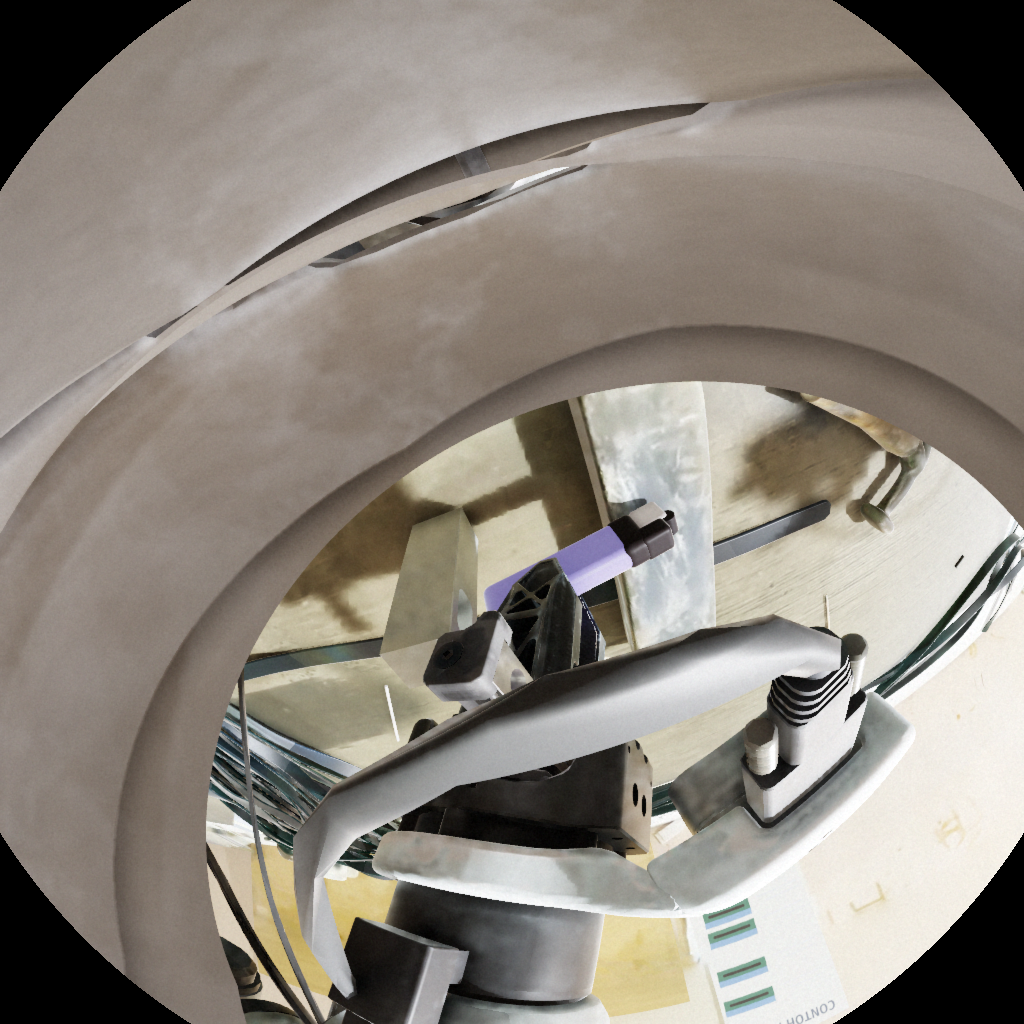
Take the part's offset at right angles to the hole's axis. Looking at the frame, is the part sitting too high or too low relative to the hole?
Too low

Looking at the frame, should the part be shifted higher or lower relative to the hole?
Higher

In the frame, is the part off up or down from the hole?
down

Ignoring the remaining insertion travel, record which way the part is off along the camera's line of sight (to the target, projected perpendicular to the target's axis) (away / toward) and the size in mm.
Away, 9.8 mm

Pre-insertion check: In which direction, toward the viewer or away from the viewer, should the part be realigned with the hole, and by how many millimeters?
Toward the viewer, 9.8 mm

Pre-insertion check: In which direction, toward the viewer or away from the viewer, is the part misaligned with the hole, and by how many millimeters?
Away from the viewer, 9.8 mm

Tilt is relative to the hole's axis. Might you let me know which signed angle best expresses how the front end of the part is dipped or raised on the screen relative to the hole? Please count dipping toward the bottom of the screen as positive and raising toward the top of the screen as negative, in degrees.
+8°

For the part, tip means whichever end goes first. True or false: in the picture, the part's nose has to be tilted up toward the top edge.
True

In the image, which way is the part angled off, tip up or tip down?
Tip down

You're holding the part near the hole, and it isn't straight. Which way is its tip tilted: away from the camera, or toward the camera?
toward

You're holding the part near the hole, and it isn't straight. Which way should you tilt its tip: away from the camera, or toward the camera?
away

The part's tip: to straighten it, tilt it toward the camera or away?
Away, by 2°.
